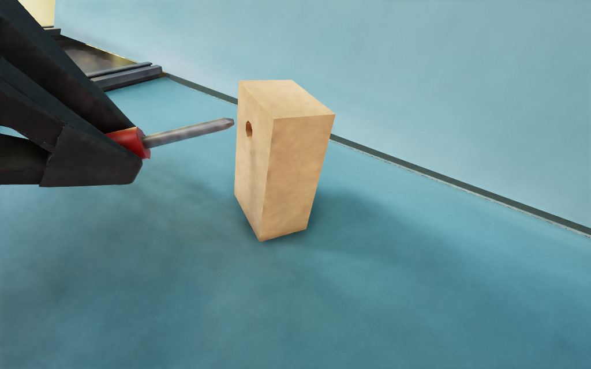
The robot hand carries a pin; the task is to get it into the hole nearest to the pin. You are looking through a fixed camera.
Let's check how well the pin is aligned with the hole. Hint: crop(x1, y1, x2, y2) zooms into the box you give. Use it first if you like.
crop(160, 50, 270, 160)
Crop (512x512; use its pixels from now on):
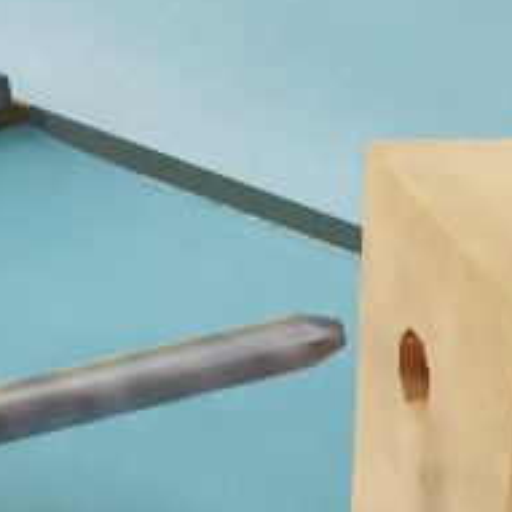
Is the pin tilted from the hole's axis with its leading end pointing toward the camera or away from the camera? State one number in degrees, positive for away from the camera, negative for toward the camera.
-15
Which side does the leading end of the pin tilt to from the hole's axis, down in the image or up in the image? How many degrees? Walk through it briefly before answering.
Leading end at [344, 331]
20 mm back along its center line: [130, 383]
If it were straight, that would be at [123, 347]
The difference has a component of 35.4 px down in the image
At about 11.44 px/mm, that's 35.4 / 11.44 = 3.1 mm
Its rear end leans asin(3.1 / 20) = 9° that way, so its leading end points up in the image
=> up, 9°
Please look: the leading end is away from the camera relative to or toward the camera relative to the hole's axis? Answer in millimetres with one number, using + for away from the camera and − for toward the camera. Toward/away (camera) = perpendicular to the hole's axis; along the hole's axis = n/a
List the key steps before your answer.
Leading end at [344, 331], hole at [413, 372]
Gap along the axis ≈ 7.1 mm
Pushed straight in, it lands at [415, 326]
Its miss has a component of 6.9 px toward the camera
Scale that way ≈ 3.5 px/mm
Offset = 6.9 / 3.5 = 2.0 mm
=> -2.0
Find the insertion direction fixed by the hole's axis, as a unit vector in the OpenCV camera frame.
[0.87, -0.17, 0.46]
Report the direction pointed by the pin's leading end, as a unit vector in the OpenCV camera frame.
[0.94, -0.28, 0.18]
